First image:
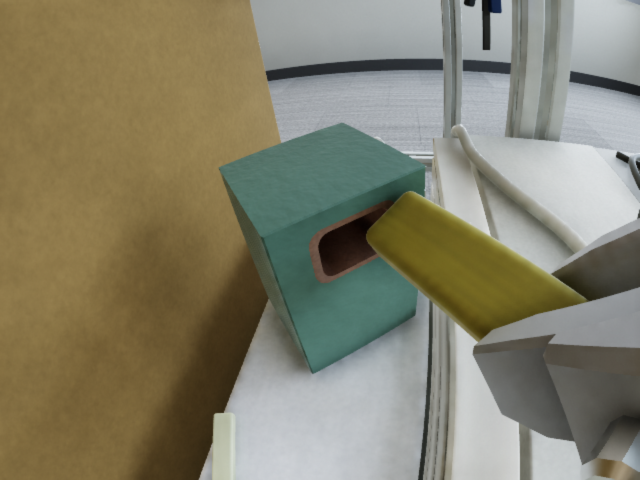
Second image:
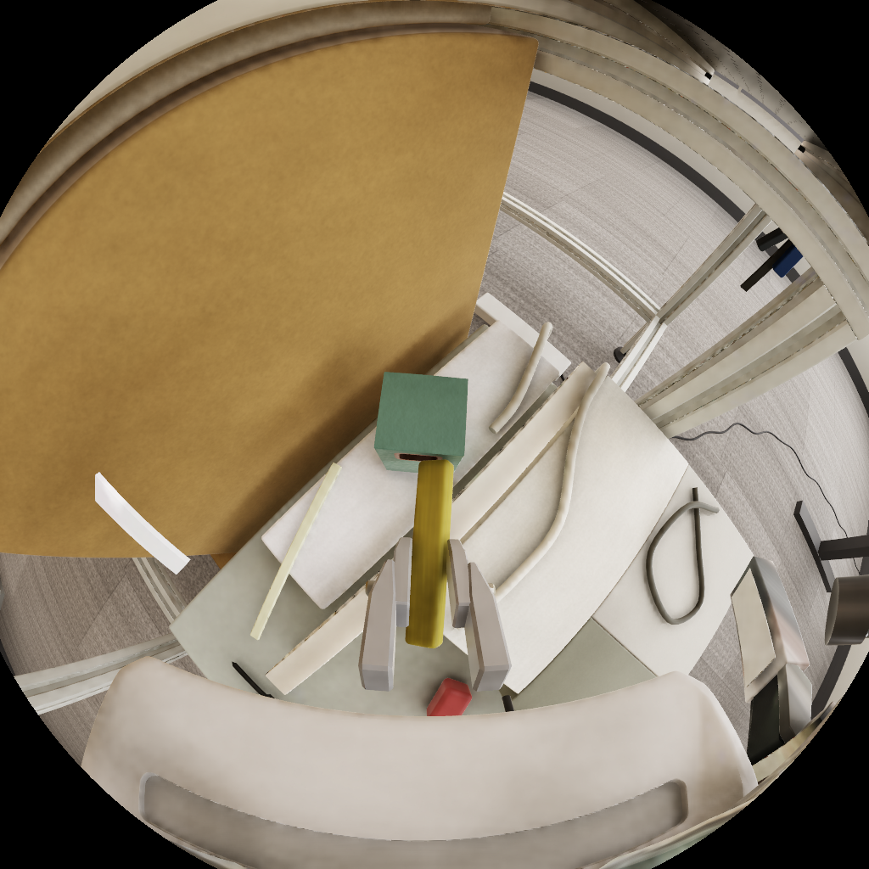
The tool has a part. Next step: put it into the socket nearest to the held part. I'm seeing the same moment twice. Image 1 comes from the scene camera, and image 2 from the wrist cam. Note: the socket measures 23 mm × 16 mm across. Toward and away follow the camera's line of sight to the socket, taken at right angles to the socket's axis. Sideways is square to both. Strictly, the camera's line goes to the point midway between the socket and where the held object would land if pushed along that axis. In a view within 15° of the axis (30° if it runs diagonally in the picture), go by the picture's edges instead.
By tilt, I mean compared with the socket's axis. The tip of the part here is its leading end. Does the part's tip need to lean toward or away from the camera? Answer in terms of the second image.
It needs to lean toward the camera.

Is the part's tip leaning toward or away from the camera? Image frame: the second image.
It's leaning away from the camera.

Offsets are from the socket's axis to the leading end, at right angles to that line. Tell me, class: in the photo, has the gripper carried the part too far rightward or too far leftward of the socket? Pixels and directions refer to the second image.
It has carried it too far rightward.

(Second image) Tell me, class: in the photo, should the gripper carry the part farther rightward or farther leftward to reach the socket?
It should carry it farther leftward.

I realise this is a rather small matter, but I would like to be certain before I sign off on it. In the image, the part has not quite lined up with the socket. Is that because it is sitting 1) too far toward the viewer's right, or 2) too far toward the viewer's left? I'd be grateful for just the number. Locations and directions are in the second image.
1

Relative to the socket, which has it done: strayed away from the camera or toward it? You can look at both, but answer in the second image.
toward
